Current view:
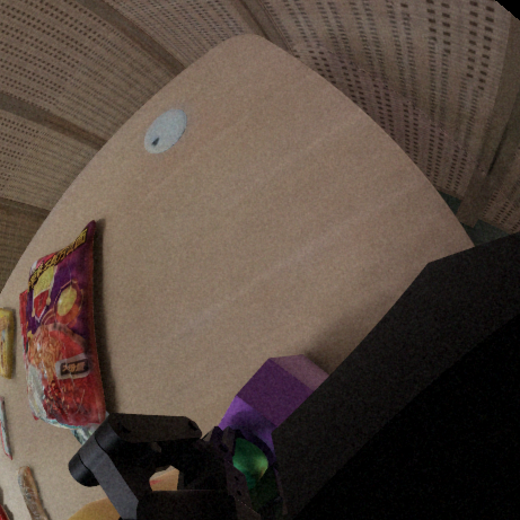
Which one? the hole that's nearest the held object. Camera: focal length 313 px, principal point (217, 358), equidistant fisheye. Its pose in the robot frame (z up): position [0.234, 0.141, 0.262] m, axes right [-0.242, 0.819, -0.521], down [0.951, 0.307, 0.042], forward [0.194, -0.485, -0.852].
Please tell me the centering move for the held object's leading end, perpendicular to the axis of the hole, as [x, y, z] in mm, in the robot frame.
[0.3, 0.0, -0.2]
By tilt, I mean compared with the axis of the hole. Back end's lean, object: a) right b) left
a
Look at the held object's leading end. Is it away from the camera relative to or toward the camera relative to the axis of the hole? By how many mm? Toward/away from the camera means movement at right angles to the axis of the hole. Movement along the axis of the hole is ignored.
0 mm
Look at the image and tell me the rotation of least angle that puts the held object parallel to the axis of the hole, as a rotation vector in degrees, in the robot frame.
[3, -1, -2]
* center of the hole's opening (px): (249, 449)
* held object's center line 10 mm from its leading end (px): (238, 466)
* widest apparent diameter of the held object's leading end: 50 px
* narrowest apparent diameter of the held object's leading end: 25 px
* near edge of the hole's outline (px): (258, 437)
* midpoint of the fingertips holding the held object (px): (242, 464)
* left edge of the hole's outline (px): (228, 433)
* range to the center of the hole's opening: 20.0 cm
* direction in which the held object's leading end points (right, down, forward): [0.52, -0.55, 0.65]
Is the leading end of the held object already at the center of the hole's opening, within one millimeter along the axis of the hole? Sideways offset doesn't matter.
no
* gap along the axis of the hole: 5 mm
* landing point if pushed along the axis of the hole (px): (249, 449)
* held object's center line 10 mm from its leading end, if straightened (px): (237, 465)
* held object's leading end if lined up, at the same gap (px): (246, 454)
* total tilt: 3°
